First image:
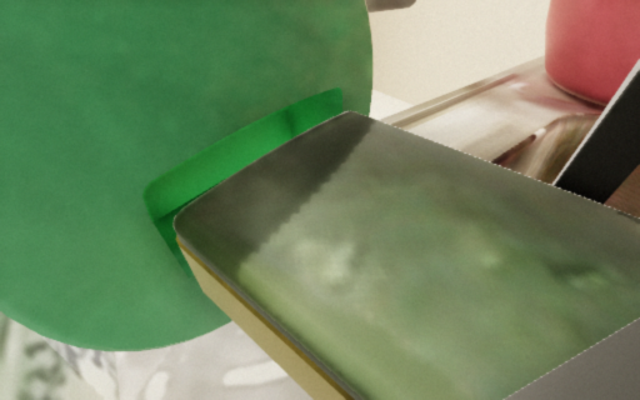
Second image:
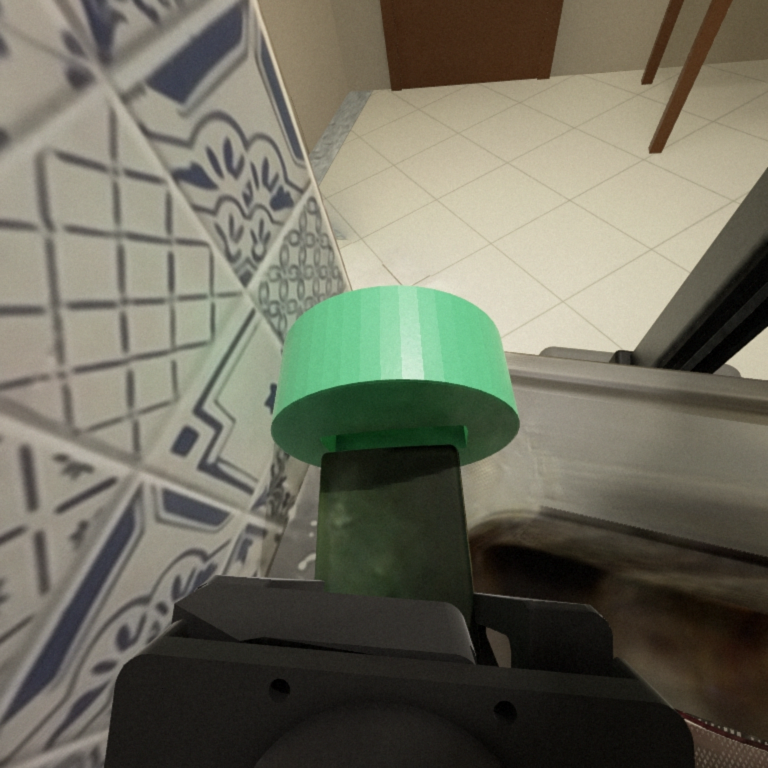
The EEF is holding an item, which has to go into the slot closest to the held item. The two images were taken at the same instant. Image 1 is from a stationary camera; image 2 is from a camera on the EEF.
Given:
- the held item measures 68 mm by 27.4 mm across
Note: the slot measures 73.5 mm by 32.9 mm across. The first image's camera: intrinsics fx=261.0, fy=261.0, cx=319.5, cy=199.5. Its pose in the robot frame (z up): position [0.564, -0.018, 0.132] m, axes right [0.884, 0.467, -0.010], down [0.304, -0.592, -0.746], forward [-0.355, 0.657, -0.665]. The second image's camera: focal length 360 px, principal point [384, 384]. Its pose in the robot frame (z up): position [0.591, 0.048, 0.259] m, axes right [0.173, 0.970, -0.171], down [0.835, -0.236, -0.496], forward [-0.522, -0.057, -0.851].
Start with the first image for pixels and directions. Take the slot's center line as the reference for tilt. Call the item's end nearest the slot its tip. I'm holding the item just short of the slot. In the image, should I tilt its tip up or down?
Down
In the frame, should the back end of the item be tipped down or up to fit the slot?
up
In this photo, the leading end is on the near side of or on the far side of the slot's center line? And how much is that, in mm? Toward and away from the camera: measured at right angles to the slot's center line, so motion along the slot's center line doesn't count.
0.6 mm to the near side
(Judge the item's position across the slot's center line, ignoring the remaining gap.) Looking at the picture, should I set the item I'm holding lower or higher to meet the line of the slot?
higher
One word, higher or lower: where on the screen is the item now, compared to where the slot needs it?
lower
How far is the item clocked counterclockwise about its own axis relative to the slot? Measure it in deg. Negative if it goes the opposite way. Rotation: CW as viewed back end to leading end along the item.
-0.8
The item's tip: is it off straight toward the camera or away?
Toward, by 3.0°.
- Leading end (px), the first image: [282, 179]
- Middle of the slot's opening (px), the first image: [276, 165]
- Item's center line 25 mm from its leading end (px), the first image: [352, 220]
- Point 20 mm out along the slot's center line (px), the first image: [328, 189]
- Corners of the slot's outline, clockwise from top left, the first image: [127, 182], [343, 78], [340, 158], [188, 278]
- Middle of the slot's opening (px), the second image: [394, 441]
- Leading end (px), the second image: [390, 452]
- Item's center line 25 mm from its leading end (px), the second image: [391, 503]
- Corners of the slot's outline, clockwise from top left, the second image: [315, 435], [468, 422], [466, 447], [334, 457]
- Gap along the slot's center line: 4.8 mm
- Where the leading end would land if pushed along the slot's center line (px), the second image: [389, 443]
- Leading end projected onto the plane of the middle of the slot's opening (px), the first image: [271, 174]
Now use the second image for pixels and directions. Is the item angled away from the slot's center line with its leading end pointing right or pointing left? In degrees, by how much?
0.3° left
